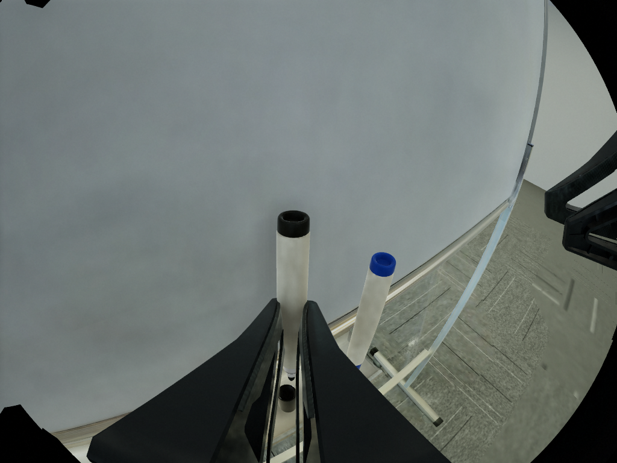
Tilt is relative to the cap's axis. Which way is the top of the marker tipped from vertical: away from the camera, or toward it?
away

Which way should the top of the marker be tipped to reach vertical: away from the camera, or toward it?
toward

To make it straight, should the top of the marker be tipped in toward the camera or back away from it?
It should be tipped 6 degrees in toward the camera.

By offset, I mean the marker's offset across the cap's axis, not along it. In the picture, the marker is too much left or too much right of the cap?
Too much right

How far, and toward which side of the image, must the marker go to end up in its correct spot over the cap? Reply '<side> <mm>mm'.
left 3mm

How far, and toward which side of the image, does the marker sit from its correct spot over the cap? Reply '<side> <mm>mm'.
right 3mm

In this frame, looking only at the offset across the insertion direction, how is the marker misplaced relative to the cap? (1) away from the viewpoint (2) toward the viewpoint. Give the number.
1

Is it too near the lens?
No

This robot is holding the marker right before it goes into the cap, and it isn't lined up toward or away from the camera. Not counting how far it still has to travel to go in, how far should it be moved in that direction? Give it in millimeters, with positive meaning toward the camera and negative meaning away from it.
+7 mm
